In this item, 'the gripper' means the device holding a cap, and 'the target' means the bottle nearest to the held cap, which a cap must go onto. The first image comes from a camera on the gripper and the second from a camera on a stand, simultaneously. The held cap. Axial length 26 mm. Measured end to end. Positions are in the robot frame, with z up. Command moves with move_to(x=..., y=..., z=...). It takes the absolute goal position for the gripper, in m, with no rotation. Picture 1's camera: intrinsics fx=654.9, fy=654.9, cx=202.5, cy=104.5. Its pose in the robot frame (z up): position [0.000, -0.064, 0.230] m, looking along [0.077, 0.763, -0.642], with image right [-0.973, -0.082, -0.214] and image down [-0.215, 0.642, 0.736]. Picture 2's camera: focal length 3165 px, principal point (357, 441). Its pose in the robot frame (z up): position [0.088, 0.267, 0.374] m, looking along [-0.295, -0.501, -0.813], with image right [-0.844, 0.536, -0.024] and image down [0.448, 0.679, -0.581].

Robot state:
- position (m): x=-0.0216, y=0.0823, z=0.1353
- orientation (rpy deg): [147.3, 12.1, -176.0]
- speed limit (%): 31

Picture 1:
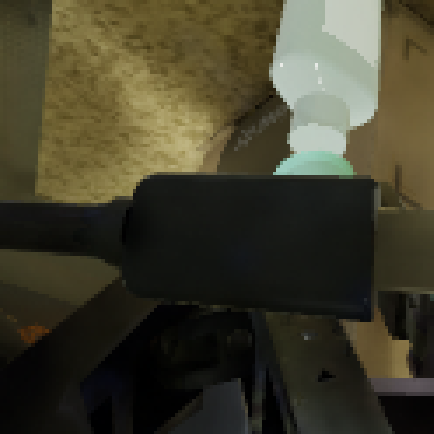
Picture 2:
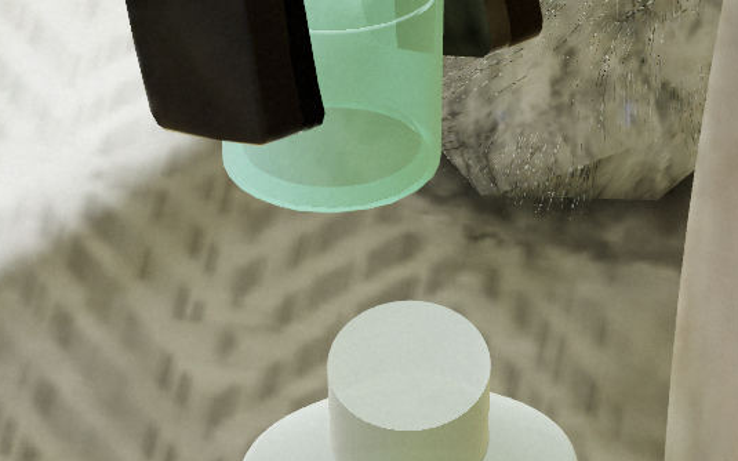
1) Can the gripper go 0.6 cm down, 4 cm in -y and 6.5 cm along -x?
move_to(x=-0.0866, y=0.0423, z=0.1293)
